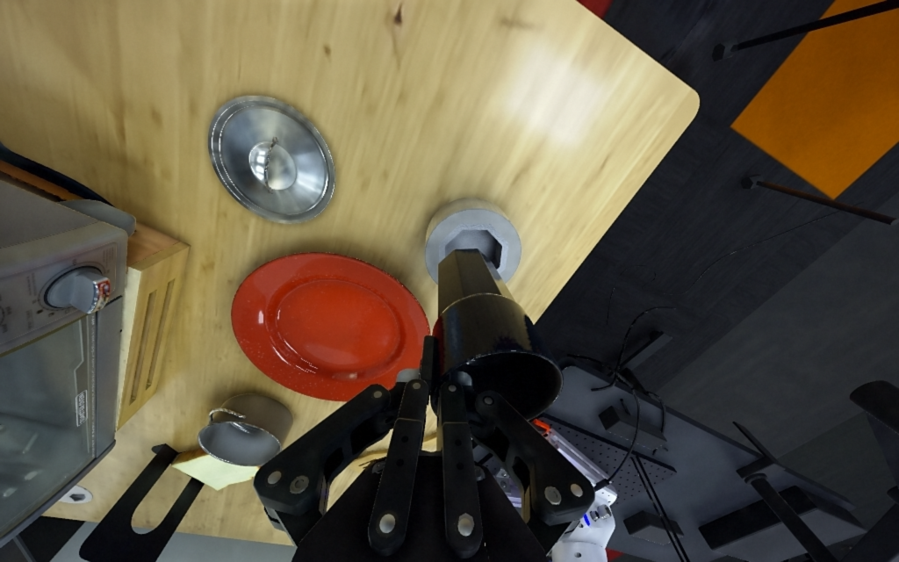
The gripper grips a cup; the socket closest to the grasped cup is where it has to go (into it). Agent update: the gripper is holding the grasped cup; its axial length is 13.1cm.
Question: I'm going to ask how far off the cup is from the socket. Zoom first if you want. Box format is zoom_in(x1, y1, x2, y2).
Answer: zoom_in(330, 200, 570, 440)
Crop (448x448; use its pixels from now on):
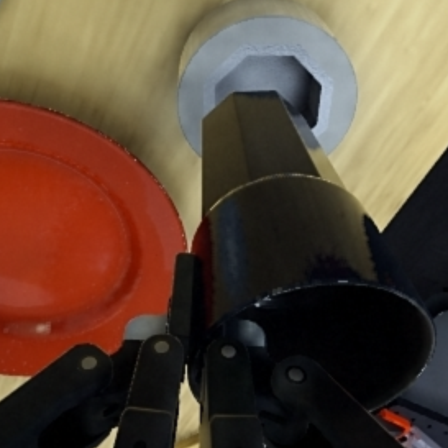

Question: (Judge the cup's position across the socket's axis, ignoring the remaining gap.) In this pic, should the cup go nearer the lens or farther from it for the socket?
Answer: Farther

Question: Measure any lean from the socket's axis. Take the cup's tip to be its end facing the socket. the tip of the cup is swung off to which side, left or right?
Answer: left

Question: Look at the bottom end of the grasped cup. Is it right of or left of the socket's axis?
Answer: Left

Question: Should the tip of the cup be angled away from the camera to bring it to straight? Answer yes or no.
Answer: yes

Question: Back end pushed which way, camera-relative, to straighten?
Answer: Toward the camera.

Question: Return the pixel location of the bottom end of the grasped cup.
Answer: [251, 134]

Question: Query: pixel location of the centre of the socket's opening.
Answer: [267, 105]

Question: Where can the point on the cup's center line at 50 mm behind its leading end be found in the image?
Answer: [268, 197]

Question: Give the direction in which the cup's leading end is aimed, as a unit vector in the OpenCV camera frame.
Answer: [-0.10, -0.57, 0.82]

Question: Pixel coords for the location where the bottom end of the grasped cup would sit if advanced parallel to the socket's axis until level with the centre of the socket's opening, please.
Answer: [245, 103]

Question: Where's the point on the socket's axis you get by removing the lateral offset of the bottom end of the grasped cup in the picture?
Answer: [275, 137]

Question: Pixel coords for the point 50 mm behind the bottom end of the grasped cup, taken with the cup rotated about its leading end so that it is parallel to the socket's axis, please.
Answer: [261, 189]

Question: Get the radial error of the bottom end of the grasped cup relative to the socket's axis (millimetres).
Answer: 12.7 mm
